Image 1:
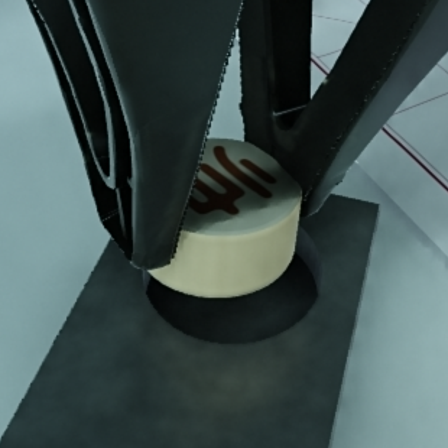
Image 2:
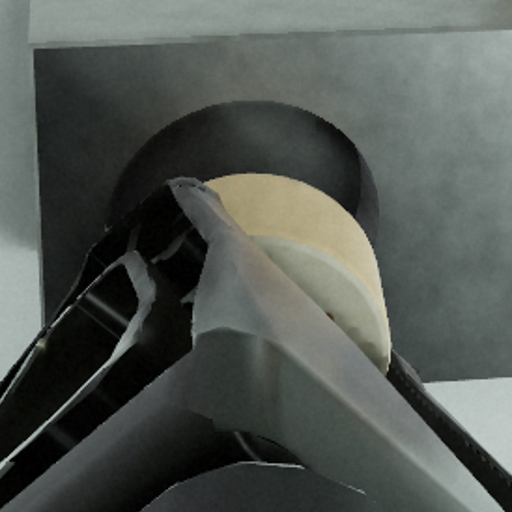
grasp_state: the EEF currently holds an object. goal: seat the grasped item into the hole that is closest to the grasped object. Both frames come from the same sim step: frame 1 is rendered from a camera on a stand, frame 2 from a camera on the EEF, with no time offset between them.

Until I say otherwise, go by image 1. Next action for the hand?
Tilt the object's back end 2.2 degrees left and 9.1 degrees closer to the camera, pivoting on its leading end. Shift the object 2.9 mm right. Then push it straight in.
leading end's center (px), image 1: (216, 245)
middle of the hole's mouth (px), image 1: (233, 267)
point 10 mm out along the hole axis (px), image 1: (234, 226)
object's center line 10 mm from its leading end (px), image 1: (218, 194)
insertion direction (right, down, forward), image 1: [-0.09, 0.70, 0.71]
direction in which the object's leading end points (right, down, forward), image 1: [-0.11, 0.80, 0.59]
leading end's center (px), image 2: (254, 277)
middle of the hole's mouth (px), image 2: (243, 227)
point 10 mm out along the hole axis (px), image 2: (259, 279)
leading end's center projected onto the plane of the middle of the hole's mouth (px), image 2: (246, 250)
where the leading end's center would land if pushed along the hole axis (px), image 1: (216, 265)

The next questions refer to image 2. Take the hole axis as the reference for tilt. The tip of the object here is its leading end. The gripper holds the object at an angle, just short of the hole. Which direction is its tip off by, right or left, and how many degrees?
Right, 9.1 degrees

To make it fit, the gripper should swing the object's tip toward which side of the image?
Left
